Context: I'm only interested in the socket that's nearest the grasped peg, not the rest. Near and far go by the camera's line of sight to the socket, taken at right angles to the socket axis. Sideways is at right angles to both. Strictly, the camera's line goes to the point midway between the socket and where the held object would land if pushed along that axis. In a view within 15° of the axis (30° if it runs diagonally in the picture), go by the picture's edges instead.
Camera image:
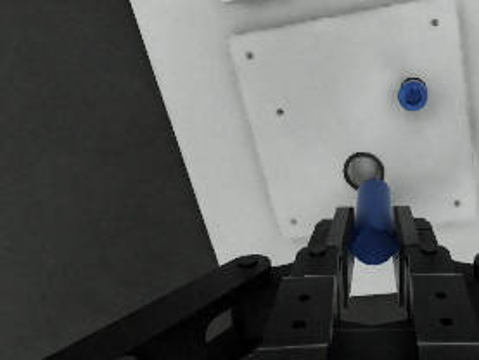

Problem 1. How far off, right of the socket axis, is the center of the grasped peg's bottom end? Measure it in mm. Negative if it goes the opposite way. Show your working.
Leading end at x=374, y=193, socket at x=364, y=172
Gap along the axis ≈ 15.5 mm
Pushed straight in, it lands at x=378, y=182
Its miss has a component of 16.7 px right
Scale that way ≈ 1.92 px/mm
Offset = 16.7 / 1.92 = 8.7 mm
Final answer: 8.7

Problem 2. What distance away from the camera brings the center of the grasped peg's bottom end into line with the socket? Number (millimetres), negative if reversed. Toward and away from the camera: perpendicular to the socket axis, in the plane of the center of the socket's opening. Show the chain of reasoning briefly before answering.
Leading end at x=374, y=193, socket at x=364, y=172
Gap along the axis ≈ 15.5 mm
Pushed straight in, it lands at x=378, y=182
Its miss has a component of 3.3 px farther from the camera
Scale that way ≈ 1.78 px/mm
Offset = 3.3 / 1.78 = 1.9 mm
Final answer: -1.9

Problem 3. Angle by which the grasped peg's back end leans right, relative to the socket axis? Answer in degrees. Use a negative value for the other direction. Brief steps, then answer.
Leading end at x=374, y=193
30 mm back along its center line: x=373, y=221
If it were straight, that would be at x=364, y=221
The difference has a component of 9.0 px right
At about 2.4 px/mm, that's 9.0 / 2.4 = 3.8 mm
Its back end leans asin(3.8 / 30) = 7° that way, so its leading end points left
Final answer: 7

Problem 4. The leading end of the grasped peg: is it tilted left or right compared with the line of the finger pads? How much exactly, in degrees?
0°
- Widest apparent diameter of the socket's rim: 33 px
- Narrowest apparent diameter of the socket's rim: 30 px
